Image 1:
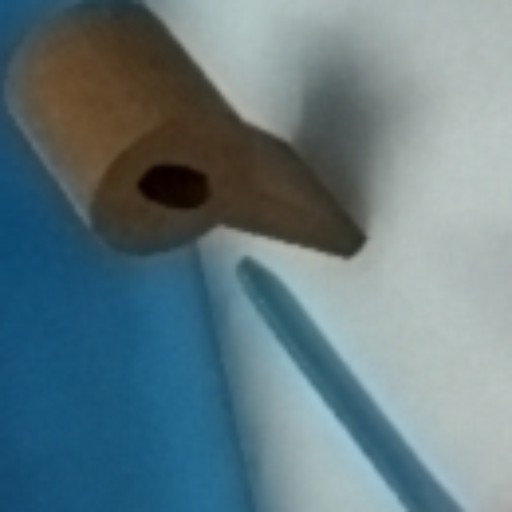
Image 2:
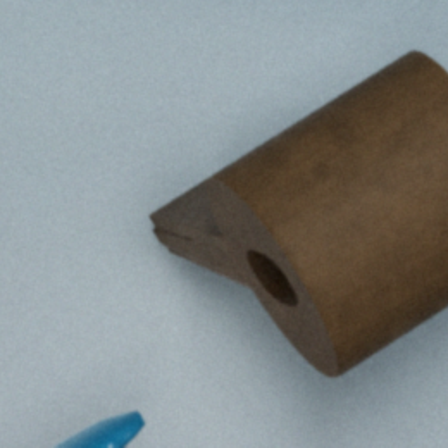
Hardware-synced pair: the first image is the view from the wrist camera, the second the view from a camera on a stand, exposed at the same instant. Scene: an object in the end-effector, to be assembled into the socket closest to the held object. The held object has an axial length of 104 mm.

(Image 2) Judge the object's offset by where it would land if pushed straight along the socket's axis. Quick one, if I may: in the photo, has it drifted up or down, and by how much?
Down, 6.4 mm
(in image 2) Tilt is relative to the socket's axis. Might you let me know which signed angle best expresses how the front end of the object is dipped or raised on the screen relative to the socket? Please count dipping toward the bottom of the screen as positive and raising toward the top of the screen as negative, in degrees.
+3°
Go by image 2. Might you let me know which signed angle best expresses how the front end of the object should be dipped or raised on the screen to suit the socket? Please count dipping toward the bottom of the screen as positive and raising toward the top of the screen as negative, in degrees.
-3°
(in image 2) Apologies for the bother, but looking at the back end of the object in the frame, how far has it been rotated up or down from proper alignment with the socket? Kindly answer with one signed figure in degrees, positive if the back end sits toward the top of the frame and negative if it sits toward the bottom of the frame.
+3°
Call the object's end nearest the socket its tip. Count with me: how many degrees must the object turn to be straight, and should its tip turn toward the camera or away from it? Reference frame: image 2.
4 degrees, away from the camera.
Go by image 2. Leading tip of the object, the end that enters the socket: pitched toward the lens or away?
Toward the lens
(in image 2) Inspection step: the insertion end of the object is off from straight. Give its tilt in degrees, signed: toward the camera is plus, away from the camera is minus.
4°
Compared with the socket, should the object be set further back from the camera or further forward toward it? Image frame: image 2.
Further back
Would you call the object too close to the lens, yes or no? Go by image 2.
Yes
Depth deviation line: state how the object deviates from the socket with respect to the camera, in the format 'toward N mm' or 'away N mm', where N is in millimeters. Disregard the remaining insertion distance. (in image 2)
toward 5.5 mm
